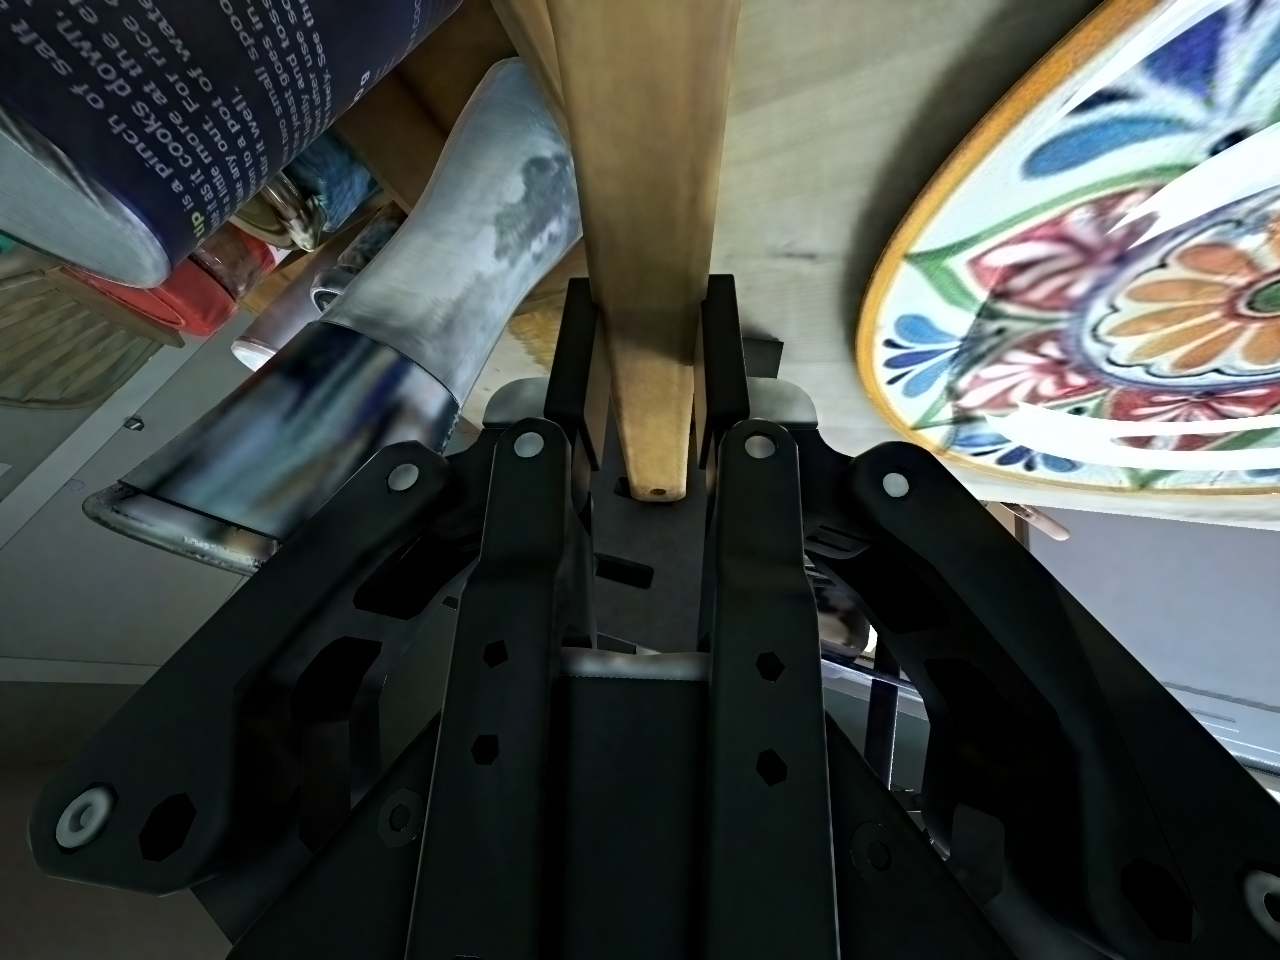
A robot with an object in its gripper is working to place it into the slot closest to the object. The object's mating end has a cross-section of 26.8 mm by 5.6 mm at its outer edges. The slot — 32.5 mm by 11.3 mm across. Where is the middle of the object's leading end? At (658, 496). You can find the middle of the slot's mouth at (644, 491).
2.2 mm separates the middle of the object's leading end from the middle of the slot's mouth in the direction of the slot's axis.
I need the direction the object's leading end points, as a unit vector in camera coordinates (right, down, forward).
[0.05, 0.37, 0.93]

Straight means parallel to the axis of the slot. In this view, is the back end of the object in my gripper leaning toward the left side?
No

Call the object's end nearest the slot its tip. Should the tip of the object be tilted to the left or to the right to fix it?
The tip should be tilted to the right.

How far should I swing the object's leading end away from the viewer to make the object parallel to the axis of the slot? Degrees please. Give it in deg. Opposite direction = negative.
-5

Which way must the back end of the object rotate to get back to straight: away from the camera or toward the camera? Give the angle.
Away from the camera, 5°

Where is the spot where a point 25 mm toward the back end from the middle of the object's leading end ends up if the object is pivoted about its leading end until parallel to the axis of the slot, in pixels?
(653, 475)

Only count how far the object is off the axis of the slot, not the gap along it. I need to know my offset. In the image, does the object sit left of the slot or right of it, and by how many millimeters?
Right of it, 6.2 mm

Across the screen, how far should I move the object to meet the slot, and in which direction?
6.2 mm to the left

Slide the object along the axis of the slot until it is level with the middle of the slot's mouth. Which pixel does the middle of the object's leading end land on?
(658, 498)

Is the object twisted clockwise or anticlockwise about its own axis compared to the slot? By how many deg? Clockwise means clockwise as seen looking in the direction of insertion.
16° anticlockwise

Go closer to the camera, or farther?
Farther.

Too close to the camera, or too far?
Too close.

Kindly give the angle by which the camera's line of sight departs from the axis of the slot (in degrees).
24

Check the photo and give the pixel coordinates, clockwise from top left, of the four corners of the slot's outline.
(618, 475), (677, 488), (671, 507), (612, 494)
